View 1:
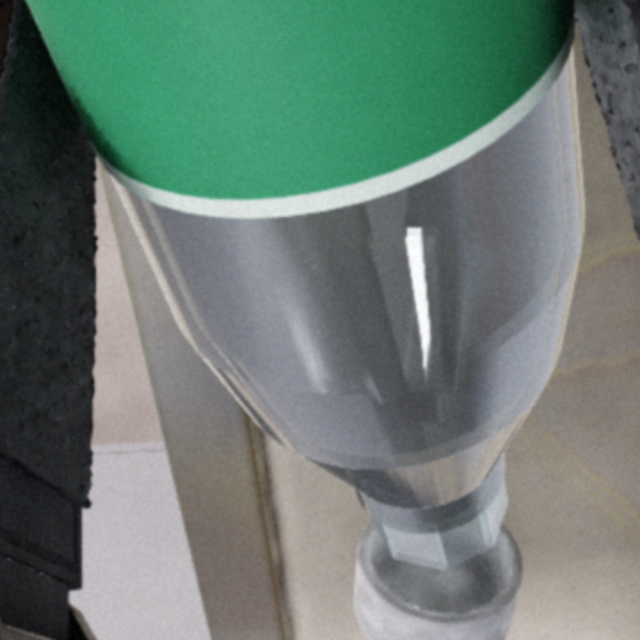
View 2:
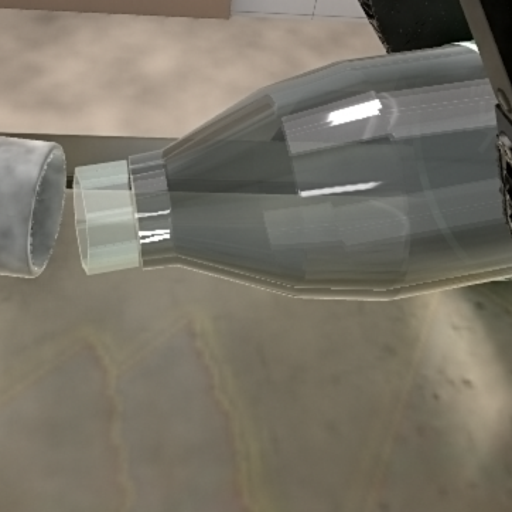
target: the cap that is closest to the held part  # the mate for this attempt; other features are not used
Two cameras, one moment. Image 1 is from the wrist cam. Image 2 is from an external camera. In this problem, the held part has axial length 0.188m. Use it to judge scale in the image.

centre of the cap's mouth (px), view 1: (440, 553)
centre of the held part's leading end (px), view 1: (439, 511)
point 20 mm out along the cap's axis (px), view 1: (453, 475)
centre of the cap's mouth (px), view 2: (48, 209)
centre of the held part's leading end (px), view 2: (81, 220)
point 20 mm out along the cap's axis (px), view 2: (138, 219)
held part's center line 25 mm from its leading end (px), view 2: (191, 203)
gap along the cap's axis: 6.9 mm
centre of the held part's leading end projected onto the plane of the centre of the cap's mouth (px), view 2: (50, 217)
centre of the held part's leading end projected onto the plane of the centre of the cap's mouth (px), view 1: (434, 537)
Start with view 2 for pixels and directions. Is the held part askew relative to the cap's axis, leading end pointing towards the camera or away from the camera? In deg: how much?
4.5 degrees towards
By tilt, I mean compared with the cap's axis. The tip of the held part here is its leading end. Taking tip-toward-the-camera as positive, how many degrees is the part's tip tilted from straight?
4.5 degrees
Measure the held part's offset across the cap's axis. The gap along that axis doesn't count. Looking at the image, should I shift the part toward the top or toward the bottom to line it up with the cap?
Shift it toward the top of the image.
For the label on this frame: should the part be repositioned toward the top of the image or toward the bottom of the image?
Top
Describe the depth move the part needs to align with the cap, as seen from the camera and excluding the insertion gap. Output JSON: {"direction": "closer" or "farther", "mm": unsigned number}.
{"direction": "closer", "mm": 3.4}
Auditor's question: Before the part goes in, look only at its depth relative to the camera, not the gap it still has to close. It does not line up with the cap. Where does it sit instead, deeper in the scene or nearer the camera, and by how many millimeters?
Deeper in the scene, 3.4 mm
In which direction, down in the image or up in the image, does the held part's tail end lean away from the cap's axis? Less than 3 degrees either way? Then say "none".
up
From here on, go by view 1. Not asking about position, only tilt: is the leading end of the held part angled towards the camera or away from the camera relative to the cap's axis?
away
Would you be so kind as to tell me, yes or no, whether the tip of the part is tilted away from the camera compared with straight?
Yes
